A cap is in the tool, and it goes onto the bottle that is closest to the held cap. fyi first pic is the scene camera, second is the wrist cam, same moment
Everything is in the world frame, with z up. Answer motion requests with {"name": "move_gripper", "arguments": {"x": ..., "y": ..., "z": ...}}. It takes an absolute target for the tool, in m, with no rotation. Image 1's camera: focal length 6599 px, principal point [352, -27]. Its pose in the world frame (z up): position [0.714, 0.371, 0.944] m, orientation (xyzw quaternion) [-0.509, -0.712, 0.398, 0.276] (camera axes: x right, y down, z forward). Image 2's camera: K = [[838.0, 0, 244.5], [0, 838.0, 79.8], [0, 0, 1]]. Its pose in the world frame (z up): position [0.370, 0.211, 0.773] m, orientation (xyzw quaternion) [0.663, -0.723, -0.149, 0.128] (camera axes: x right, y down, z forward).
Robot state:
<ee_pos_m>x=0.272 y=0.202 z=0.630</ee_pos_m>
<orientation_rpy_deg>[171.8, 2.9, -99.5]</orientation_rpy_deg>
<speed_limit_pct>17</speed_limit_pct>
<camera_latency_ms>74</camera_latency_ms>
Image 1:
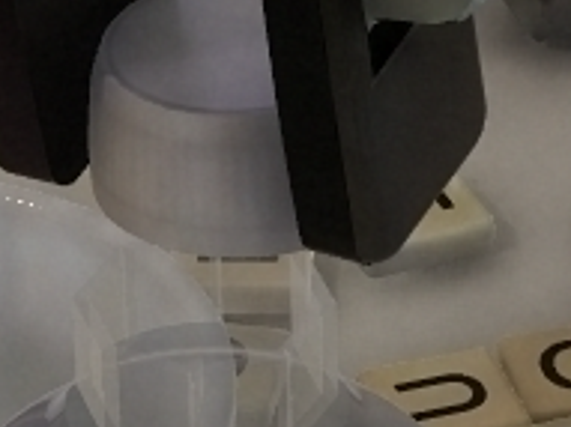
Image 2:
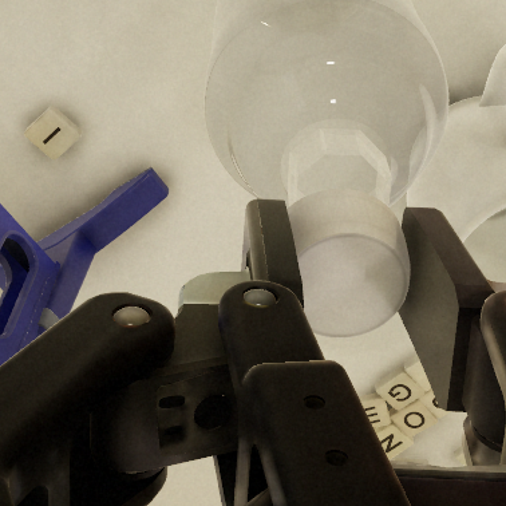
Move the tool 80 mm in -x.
{"name": "move_gripper", "arguments": {"x": 0.192, "y": 0.202, "z": 0.630}}

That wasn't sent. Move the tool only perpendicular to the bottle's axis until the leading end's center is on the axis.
{"name": "move_gripper", "arguments": {"x": 0.279, "y": 0.200, "z": 0.630}}

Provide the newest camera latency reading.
74 ms
